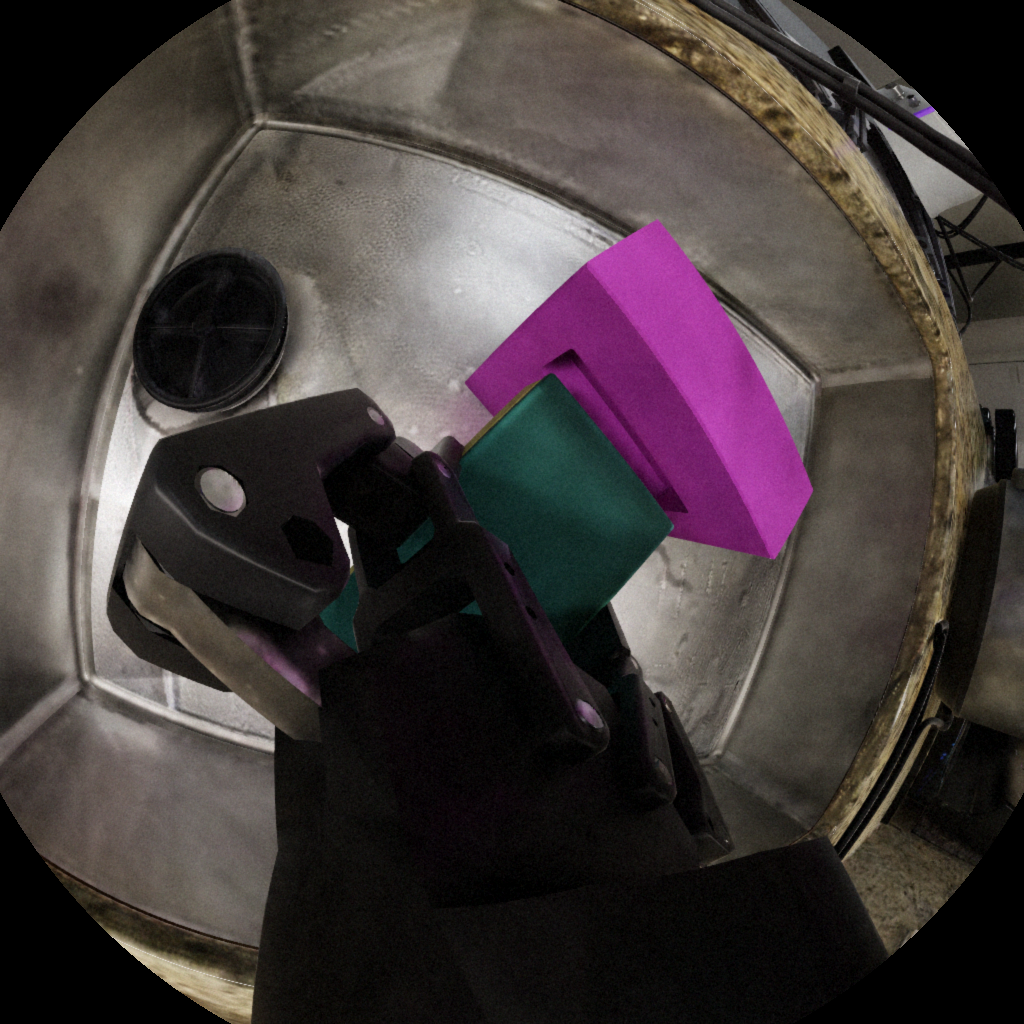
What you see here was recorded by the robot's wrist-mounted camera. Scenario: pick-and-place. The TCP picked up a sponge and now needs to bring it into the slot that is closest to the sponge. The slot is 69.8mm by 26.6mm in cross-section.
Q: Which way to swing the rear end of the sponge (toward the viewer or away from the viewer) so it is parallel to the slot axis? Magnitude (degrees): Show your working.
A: Leading end at (604, 452)
30 mm back along its center line: (545, 515)
If it were straight, that would be at (545, 513)
The difference has a component of 2.1 px away from the viewer
At about 0.68 px/mm, that's 2.1 / 0.68 = 3.1 mm
Its rear end leans asin(3.1 / 30) = 6° that way, so its leading end points toward the viewer
Answer: toward, 6°
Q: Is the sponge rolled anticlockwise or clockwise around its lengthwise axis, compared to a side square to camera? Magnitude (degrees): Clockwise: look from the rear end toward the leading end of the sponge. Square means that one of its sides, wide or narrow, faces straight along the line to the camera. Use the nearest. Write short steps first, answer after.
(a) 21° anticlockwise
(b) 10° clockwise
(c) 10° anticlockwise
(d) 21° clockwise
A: Across its leading end, its midline runs from (539, 377) to (657, 519)
Square to the camera, that would run from (531, 387) to (674, 520)
So it's rolled about 21° clockwise
Answer: d
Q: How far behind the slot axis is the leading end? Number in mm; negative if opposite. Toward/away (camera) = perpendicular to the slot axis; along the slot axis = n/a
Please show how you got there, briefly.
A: Leading end at (604, 452), slot at (616, 439)
Gap along the axis ≈ 6.3 mm
Pushed straight in, it lands at (615, 441)
Its miss has a component of 2.0 px away from the viewer
Scale that way ≈ 1.31 px/mm
Offset = 2.0 / 1.31 = 1.5 mm
Answer: 1.5
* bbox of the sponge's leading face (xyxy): [527, 370, 678, 525]
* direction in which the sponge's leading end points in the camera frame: [0.69, -0.72, 0.07]
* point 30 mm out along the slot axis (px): (559, 498)
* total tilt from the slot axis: 6°
